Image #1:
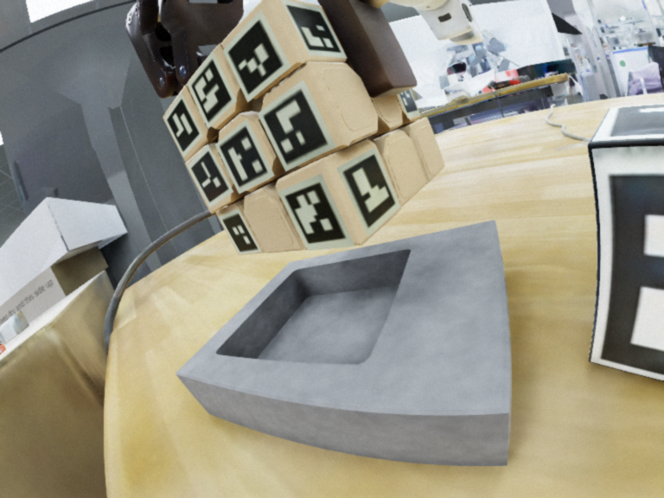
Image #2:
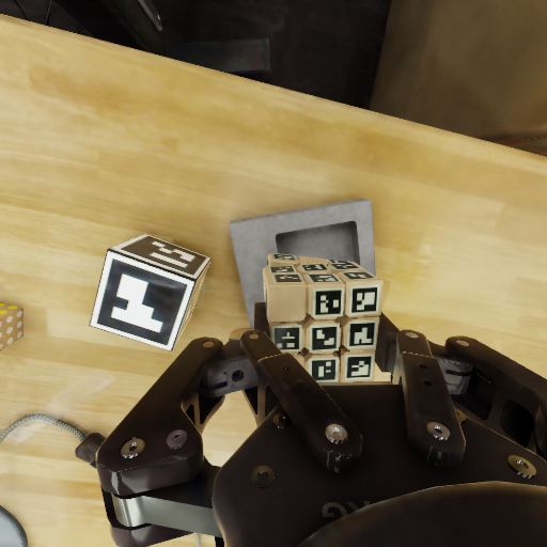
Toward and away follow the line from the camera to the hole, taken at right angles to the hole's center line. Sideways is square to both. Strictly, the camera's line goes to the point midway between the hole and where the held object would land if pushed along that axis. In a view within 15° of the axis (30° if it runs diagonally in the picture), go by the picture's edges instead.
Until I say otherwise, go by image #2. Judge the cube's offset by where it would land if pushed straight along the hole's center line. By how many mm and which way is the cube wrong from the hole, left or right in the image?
19.7 mm left
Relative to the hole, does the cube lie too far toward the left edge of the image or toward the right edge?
It lies too far toward the left edge.
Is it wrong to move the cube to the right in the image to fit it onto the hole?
No
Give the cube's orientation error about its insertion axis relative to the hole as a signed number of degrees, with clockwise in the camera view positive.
15°
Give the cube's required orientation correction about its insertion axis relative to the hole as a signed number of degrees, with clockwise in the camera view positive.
-15°
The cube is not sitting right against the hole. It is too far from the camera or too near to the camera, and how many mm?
Too far from the camera, by 5.3 mm.
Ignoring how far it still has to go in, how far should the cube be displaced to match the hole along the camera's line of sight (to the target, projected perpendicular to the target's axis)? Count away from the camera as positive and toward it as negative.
-5.3 mm
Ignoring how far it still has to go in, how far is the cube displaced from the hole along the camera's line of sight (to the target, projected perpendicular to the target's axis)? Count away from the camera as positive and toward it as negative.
+5.3 mm
